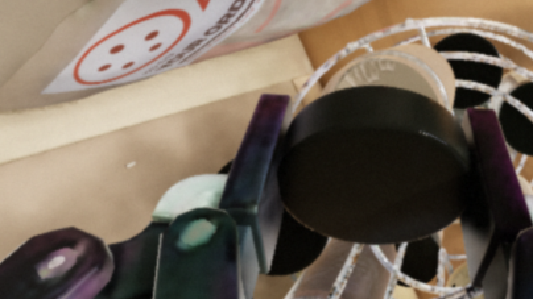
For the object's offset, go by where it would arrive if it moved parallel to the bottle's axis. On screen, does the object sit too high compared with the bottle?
No
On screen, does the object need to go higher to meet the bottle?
Yes
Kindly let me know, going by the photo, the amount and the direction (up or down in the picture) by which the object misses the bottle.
Down, 3.0 mm
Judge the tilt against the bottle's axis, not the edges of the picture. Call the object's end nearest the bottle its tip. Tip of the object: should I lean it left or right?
Right.
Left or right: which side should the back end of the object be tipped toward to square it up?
Left
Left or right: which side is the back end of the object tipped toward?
Right
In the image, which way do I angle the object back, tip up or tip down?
Tip down
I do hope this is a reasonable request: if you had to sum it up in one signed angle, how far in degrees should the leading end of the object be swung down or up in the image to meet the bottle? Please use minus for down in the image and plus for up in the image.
-32°
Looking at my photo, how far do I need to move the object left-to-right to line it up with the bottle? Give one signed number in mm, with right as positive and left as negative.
-4.6 mm
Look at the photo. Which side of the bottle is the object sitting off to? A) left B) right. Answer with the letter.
B
